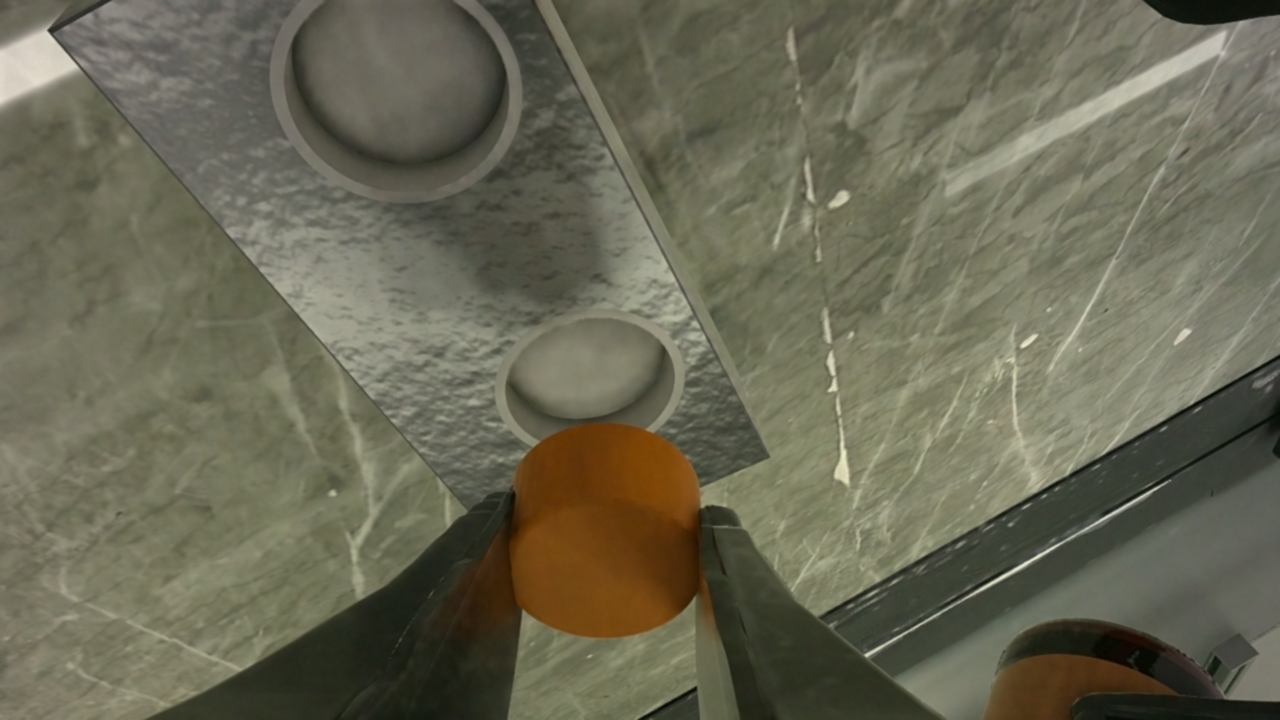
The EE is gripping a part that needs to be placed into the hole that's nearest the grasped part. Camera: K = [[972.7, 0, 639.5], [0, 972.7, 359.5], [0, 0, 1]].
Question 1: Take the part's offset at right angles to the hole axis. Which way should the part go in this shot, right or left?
It should go right.
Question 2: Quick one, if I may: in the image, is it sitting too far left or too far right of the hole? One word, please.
left
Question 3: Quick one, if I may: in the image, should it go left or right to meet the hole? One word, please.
right
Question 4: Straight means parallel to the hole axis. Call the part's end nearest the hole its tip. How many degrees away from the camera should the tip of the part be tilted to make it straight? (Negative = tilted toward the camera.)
-5°
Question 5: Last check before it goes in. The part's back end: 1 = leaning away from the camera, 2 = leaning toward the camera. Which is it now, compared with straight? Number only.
2
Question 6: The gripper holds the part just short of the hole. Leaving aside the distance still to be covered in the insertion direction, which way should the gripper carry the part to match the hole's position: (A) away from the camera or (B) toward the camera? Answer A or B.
A
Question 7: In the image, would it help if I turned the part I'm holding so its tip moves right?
No
